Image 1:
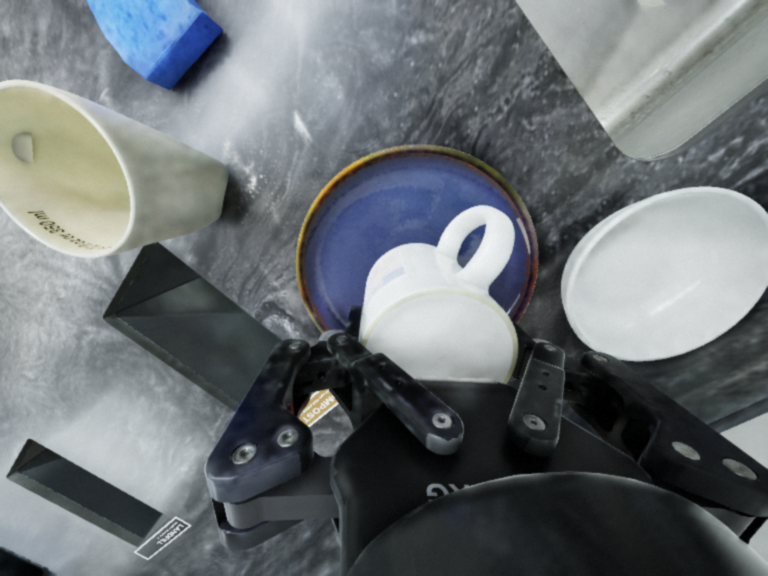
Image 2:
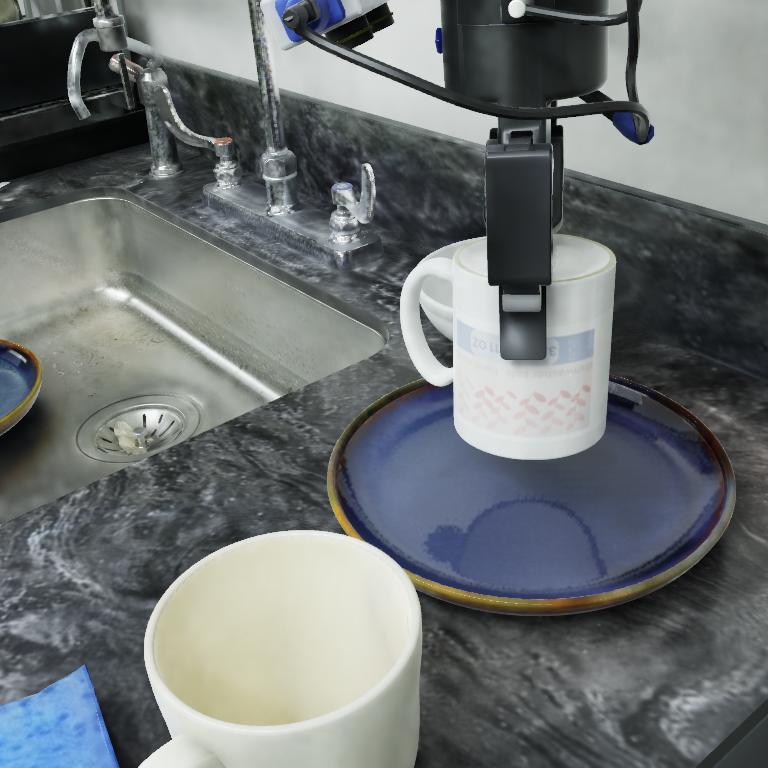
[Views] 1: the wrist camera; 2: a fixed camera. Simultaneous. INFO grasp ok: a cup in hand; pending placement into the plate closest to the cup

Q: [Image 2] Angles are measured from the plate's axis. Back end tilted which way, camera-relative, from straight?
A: Away from the camera.
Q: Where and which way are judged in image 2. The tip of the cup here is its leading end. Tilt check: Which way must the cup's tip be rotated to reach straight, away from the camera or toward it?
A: The tip must be rotated 6° away from the camera.
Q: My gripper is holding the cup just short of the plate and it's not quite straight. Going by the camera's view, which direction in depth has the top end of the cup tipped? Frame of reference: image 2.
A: Away from the camera
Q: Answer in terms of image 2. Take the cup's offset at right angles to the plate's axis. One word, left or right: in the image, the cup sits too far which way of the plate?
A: right
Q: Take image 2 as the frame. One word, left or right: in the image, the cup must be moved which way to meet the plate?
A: left
